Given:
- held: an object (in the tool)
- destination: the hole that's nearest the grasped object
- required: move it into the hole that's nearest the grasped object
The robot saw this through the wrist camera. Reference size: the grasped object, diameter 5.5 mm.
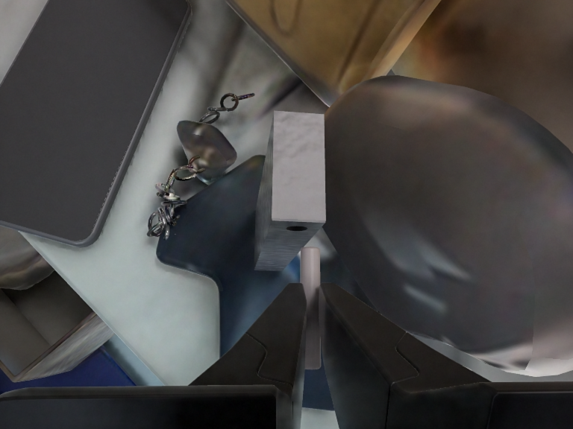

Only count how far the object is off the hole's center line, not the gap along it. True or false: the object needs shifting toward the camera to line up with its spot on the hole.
True

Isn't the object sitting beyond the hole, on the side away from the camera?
Yes

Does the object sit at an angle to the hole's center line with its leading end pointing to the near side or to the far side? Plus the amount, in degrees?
Near side, 4°

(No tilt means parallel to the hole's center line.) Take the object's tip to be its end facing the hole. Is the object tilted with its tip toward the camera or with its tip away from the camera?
It's tilted 4° with its tip toward the camera.
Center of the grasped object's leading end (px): (310, 247)
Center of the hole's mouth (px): (296, 228)
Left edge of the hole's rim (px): (285, 228)
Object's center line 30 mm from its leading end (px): (310, 357)
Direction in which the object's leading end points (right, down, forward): [0.01, -0.98, 0.19]
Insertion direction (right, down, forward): [0.01, -0.96, 0.27]
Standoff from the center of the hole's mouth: 5.1 mm
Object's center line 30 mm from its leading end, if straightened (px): (310, 358)
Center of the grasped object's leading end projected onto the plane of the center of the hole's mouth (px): (310, 230)
